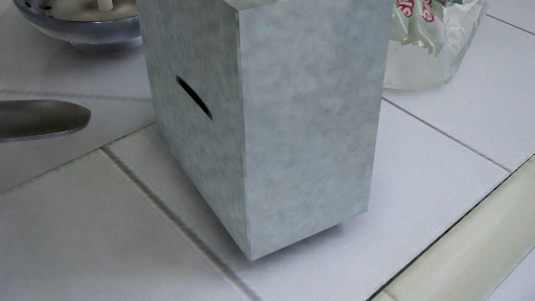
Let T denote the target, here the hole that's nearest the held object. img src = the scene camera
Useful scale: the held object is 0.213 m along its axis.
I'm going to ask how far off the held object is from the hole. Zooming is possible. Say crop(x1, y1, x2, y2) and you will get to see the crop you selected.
crop(0, 0, 270, 270)
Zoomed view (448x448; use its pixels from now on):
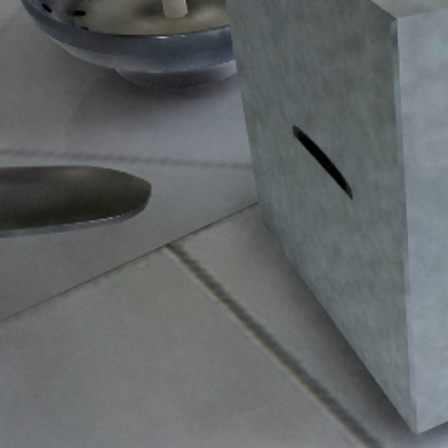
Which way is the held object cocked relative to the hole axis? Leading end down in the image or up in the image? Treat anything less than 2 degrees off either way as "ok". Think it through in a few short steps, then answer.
Leading end at [149, 186]
10 mm back along its center line: [86, 191]
If it were straight, that would be at [87, 203]
The difference has a component of 11.6 px up in the image
At about 6.35 px/mm, that's 11.6 / 6.35 = 1.8 mm
Its tail end leans asin(1.8 / 10) = 10° that way, so its leading end points down in the image
Answer: down
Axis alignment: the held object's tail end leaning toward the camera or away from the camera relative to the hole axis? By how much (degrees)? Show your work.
If it were straight, the held object would be seen about 83° from end-on
It's seen about 73° from end-on
Its tail end leans 83 - 73 = 10° toward the camera, so its leading end points away from the camera
Answer: toward, 10 degrees
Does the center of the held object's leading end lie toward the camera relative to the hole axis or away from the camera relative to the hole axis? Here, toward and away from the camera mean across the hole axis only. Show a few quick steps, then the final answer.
Leading end at [149, 186], hole at [320, 156]
Gap along the axis ≈ 28.5 mm
Pushed straight in, it lands at [309, 143]
Its miss has a component of 6.4 px away from the camera
Scale that way ≈ 1.67 px/mm
Offset = 6.4 / 1.67 = 3.8 mm
Answer: away
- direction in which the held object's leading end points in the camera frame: [0.81, -0.12, 0.58]
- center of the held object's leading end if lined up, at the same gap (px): [157, 202]
